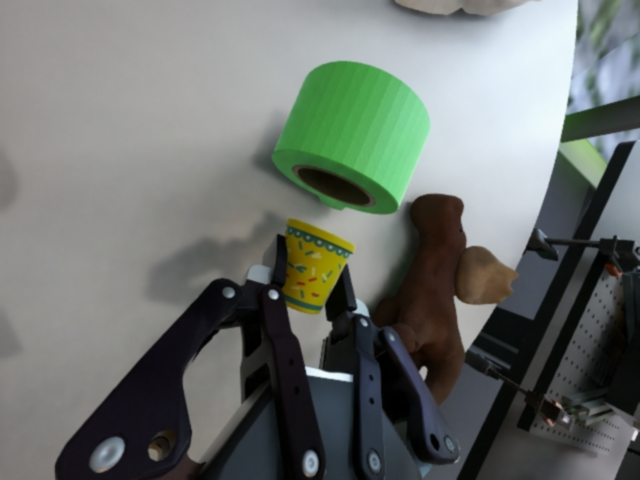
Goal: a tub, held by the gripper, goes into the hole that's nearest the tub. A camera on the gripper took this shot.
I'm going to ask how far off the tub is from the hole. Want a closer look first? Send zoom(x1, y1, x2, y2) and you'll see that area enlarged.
zoom(230, 130, 450, 350)
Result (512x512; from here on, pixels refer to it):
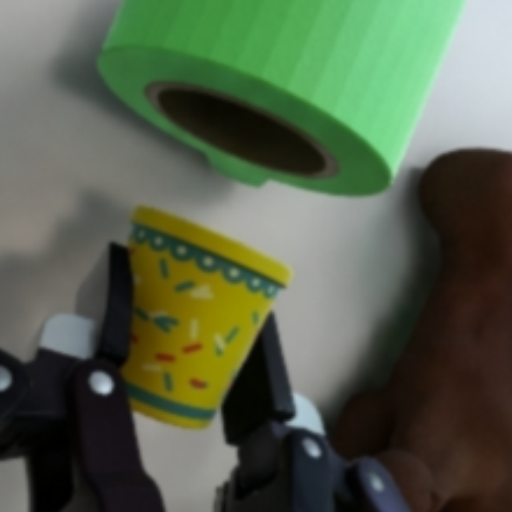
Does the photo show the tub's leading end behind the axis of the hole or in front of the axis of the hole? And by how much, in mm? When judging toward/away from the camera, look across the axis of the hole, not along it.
Can't tell exactly from this view: probably between 3 mm in front and 8 mm behind. I'd look again from closer, or from another side.
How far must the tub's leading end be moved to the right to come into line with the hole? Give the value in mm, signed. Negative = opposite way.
-4
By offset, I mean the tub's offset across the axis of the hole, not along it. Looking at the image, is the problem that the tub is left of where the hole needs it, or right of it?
It's right of it.
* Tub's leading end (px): (214, 239)
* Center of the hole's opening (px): (240, 135)
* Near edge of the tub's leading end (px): (218, 232)
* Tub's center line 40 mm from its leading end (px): (157, 373)
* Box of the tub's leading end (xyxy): [135, 204, 294, 272]
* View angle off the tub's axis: 86°
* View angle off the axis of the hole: 75°
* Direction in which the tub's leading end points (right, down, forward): [0.39, -0.92, 0.04]
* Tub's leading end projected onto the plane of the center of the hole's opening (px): (253, 145)
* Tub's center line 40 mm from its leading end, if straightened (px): (158, 372)
